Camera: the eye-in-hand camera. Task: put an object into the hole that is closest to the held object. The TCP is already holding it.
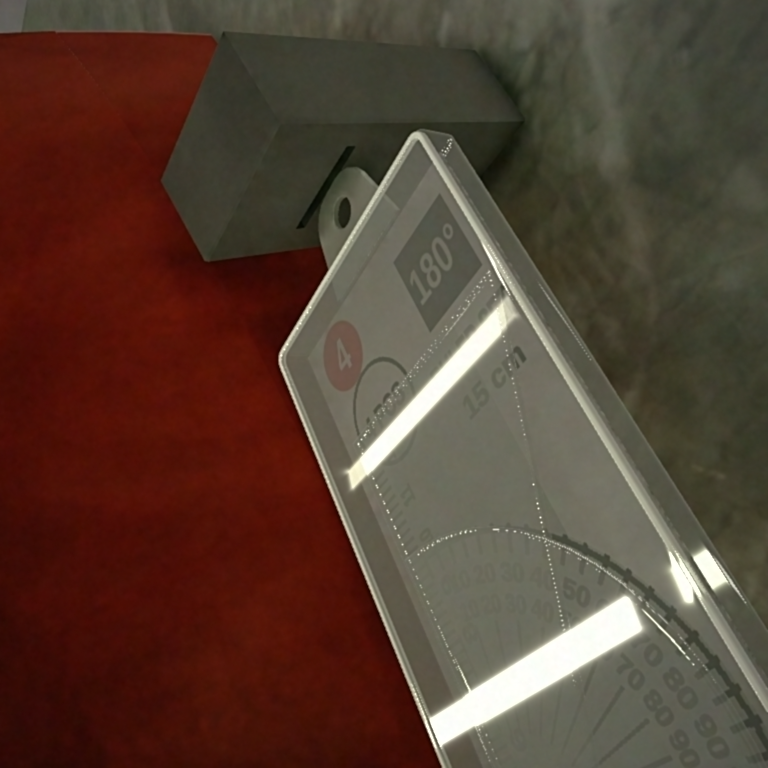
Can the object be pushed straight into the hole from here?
Not yet. Tilt the object's back end 4° to the right and 12° away from the viewer, pivoting on its leading end. Shift the object 1.7 mm to the left. Then slide it straight in.
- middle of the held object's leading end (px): x=332, y=187
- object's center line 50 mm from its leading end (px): x=417, y=361
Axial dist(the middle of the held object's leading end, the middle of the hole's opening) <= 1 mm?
yes
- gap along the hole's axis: 1.0 mm
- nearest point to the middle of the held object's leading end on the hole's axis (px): x=326, y=192
